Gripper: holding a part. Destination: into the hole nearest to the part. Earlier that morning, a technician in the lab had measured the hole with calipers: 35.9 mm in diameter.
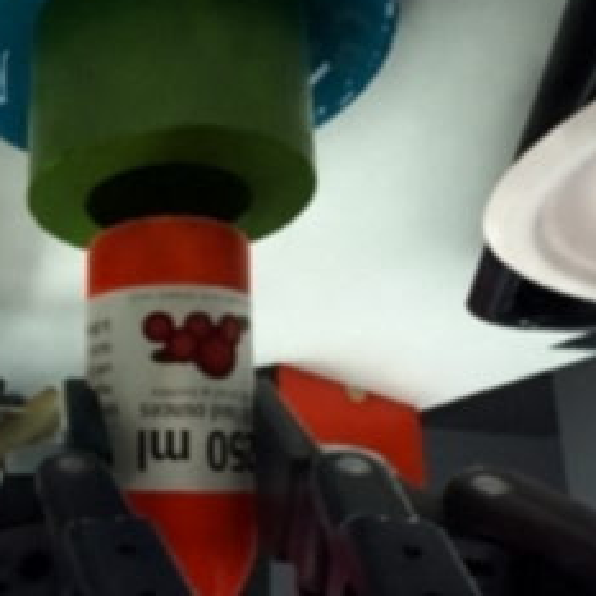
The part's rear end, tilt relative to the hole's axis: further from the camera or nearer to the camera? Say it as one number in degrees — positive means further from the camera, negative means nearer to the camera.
7
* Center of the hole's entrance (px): [167, 204]
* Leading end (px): [166, 236]
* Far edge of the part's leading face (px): [167, 257]
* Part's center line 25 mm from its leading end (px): [167, 353]
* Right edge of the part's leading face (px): [244, 233]
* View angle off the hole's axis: 63°
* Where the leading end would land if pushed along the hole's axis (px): [166, 199]
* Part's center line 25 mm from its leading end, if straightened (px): [168, 350]
